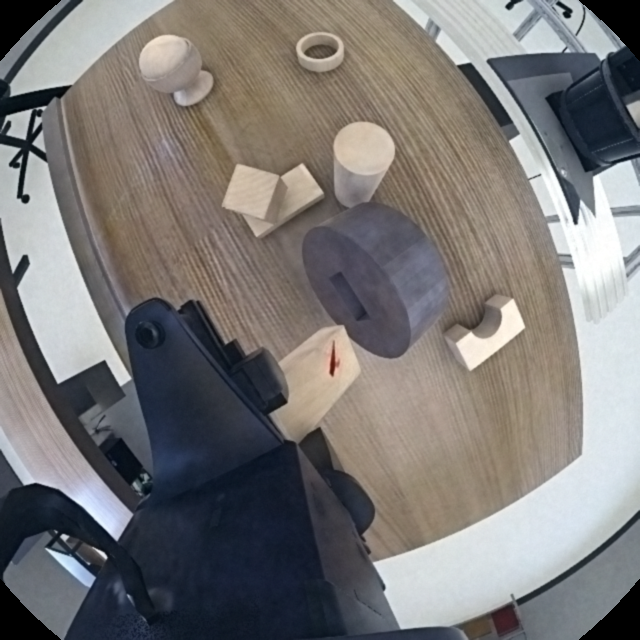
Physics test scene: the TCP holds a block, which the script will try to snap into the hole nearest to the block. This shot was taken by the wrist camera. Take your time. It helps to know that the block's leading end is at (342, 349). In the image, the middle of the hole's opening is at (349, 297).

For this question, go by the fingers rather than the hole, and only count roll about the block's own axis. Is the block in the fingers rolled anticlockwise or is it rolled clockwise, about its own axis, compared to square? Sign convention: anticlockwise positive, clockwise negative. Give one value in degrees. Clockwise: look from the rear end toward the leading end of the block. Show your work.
Across its leading end, its midline runs from (332, 325) to (351, 371)
Square in the fingers, that would run from (329, 326) to (354, 371)
So it's rolled about 11° clockwise
=> -11
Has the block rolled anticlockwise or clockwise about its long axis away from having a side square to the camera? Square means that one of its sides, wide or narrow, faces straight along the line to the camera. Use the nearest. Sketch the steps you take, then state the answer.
Across its leading end, its midline runs from (332, 325) to (351, 371)
Square to the camera, that would run from (323, 330) to (361, 368)
So it's rolled about 31° clockwise
=> clockwise
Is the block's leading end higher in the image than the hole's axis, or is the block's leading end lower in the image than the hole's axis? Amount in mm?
20.8 mm lower
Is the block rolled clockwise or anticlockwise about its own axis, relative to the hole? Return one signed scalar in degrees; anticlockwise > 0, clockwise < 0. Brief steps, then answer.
Across its leading end, its midline runs from (332, 325) to (351, 371)
Matched to the hole, that would run from (328, 326) to (355, 371)
So it's rolled about 12° clockwise
=> -12
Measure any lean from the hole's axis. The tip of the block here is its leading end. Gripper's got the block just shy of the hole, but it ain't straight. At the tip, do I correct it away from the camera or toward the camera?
Toward
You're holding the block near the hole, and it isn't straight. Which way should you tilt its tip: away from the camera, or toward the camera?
toward
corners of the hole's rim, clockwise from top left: (328, 277), (340, 271), (371, 319), (356, 321)
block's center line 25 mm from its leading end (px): (316, 374)
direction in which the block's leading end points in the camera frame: [0.55, -0.43, 0.71]
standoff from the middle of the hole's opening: 23.6 mm
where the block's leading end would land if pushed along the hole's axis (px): (372, 324)
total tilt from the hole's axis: 27°
